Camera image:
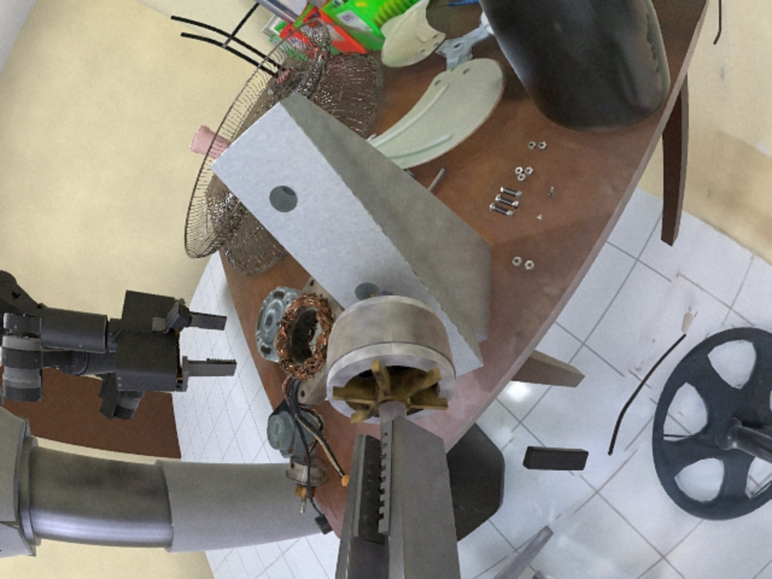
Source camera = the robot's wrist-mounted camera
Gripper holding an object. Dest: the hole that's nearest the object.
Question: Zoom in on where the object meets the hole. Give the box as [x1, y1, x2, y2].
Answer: [320, 230, 450, 360]
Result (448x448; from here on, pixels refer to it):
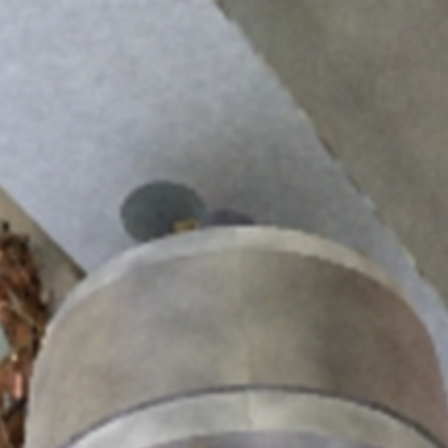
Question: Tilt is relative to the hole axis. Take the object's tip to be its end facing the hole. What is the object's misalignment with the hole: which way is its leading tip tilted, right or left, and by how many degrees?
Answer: Left, 2.1 degrees
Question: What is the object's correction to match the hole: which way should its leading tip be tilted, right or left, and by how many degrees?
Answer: Right, 2.1 degrees
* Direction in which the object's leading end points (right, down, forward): [-0.04, -0.64, 0.77]
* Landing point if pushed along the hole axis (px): [225, 225]
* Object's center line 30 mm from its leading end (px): [235, 391]
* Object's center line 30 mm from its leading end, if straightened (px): [227, 390]
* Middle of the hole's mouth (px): [164, 215]
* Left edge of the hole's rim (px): [120, 214]
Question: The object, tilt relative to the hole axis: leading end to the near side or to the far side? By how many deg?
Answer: Near side, 0.2°
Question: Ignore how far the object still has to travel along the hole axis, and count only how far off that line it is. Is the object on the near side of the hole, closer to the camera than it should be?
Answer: No
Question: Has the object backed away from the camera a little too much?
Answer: Yes
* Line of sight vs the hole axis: 40.1°
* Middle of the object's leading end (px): [225, 236]
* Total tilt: 2.1°
